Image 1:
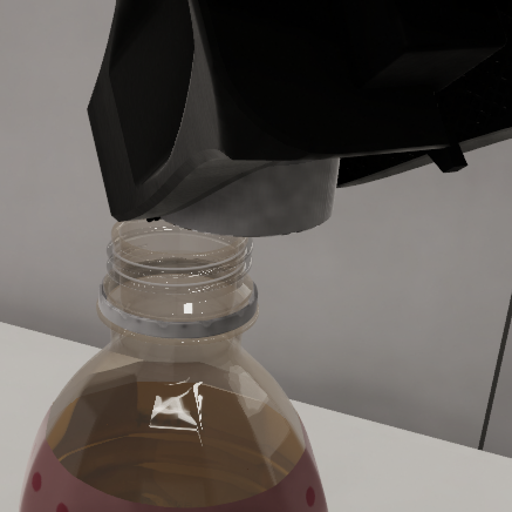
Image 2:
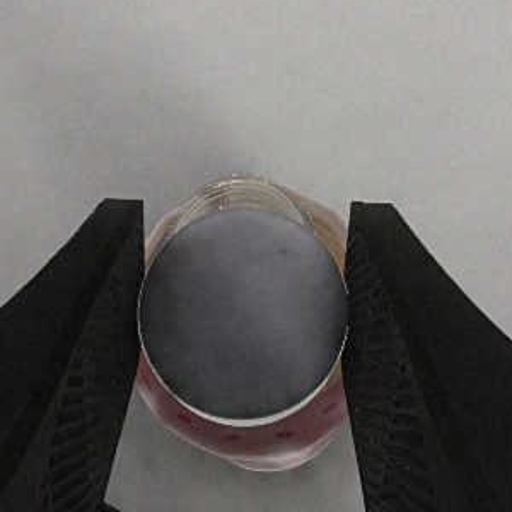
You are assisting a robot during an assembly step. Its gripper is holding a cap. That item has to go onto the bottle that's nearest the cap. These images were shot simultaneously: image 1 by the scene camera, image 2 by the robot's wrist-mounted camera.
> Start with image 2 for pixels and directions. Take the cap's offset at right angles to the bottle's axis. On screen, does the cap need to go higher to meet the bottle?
Yes
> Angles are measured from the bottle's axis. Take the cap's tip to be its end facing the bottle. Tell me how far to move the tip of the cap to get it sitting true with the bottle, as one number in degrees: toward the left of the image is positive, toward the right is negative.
-1.5°
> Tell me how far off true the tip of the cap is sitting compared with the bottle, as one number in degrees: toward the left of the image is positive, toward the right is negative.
1.5°
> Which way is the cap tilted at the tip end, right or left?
Left
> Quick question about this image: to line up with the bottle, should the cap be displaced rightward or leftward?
It should be displaced leftward.
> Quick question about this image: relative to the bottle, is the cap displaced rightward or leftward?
It's displaced rightward.
